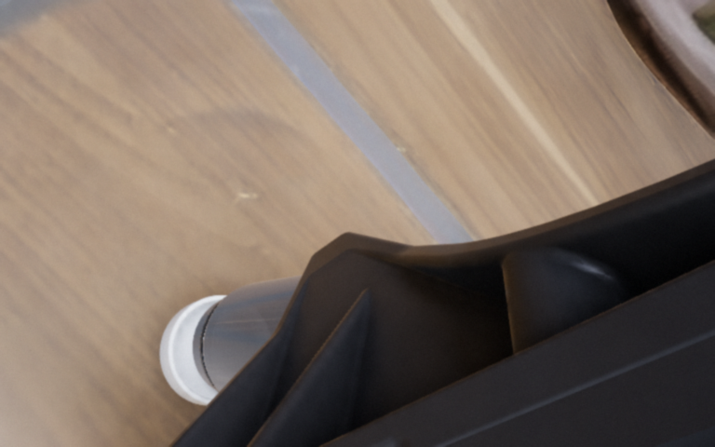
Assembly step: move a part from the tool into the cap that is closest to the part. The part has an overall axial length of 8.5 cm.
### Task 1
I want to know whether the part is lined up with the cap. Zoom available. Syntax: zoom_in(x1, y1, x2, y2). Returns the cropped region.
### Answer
zoom_in(130, 260, 310, 440)
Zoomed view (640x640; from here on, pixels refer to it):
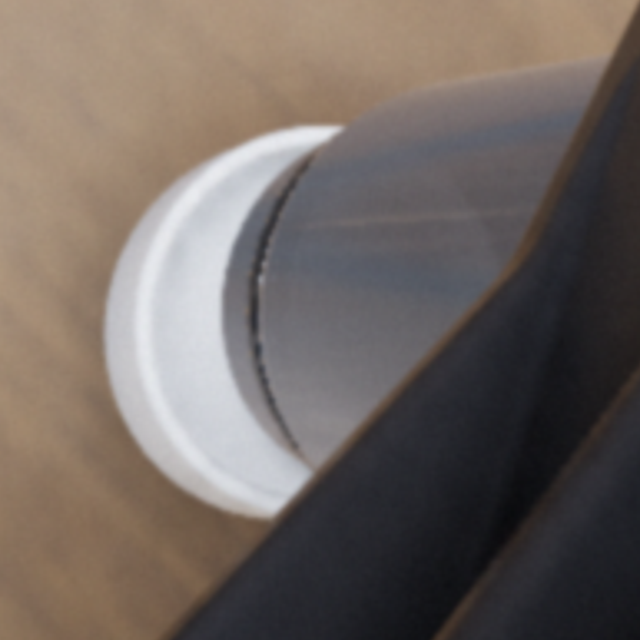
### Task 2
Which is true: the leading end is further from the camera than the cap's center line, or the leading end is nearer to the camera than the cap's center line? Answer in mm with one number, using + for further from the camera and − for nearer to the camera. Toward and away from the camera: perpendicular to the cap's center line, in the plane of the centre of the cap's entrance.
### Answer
0.3
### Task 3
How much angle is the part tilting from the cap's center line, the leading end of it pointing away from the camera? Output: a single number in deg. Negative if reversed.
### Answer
-2
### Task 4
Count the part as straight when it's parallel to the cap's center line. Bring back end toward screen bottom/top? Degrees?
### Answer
Toward screen top, 6°
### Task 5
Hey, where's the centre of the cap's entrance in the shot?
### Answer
(330, 316)
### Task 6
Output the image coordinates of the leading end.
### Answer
(388, 302)
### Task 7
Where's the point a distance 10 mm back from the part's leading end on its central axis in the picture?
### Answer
(440, 302)
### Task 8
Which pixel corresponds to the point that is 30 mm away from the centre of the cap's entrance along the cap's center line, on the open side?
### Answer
(464, 287)
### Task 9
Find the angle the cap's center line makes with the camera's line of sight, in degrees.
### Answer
21
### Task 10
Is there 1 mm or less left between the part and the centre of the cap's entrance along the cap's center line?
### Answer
no
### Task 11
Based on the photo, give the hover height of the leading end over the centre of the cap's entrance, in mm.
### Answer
13.2
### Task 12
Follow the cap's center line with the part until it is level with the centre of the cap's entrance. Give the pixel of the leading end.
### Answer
(333, 314)
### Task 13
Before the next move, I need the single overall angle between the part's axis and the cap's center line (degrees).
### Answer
6
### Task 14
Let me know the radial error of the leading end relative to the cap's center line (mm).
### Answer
0.3
